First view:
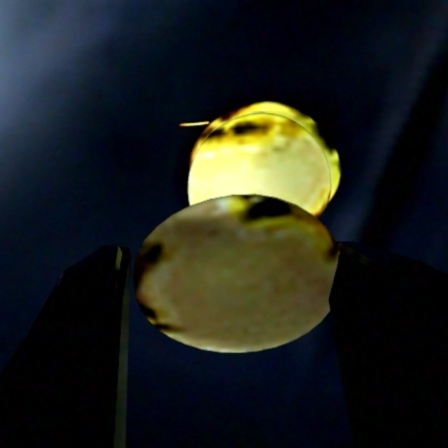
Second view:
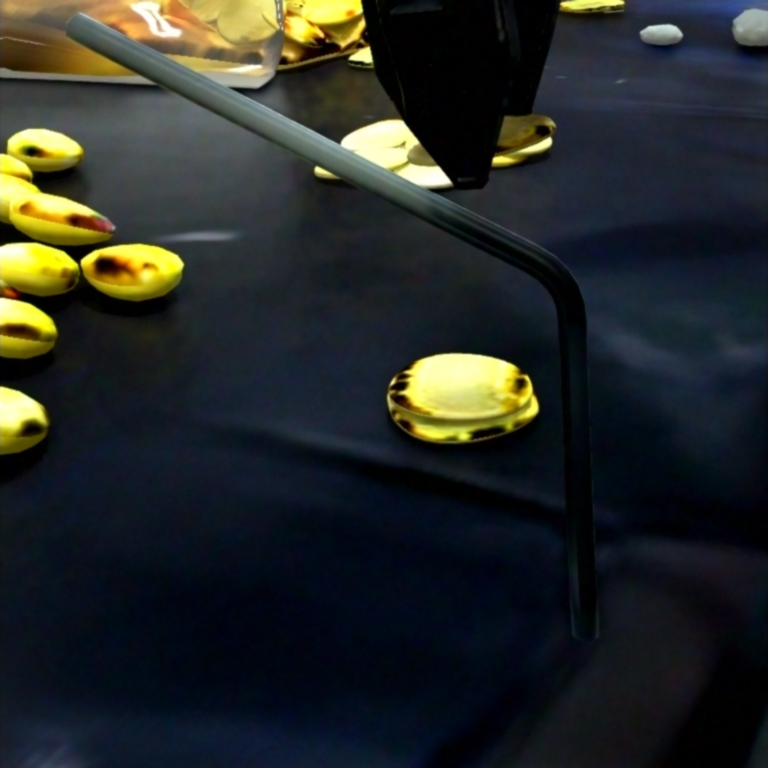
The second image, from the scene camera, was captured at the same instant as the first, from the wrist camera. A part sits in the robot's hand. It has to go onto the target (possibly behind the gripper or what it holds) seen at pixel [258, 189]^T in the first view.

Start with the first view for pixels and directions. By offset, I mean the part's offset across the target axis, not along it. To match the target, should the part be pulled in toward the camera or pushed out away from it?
Pushed out
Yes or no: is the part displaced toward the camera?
Yes
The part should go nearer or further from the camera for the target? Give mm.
Further, 6 mm.
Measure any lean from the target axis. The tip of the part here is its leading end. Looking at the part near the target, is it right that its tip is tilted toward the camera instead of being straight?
Yes
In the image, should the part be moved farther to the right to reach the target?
Yes
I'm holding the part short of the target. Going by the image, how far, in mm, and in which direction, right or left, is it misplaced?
5 mm, left
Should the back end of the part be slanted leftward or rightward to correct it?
It should be slanted rightward.
